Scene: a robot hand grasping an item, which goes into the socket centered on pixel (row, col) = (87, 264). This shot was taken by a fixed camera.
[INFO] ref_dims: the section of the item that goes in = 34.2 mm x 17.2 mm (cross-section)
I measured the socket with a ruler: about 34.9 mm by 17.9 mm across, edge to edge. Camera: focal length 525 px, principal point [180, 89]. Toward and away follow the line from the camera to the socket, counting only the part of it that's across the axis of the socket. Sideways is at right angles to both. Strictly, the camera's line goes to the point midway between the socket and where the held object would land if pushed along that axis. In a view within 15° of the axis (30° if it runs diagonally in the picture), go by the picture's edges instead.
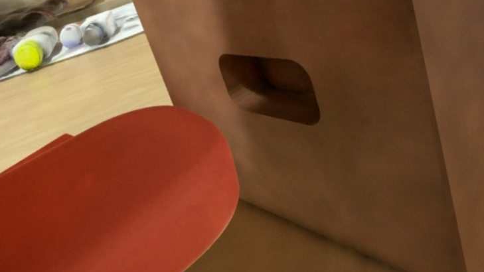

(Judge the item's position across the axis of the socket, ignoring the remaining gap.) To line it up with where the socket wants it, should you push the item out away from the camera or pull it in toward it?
Push out
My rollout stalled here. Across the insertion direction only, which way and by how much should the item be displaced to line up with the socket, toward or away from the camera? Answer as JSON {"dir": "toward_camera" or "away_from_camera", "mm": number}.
{"dir": "away_from_camera", "mm": 17}
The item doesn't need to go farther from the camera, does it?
Yes, it does.
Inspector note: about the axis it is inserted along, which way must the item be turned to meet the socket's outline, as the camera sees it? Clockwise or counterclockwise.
counterclockwise
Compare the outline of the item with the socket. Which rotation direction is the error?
Clockwise
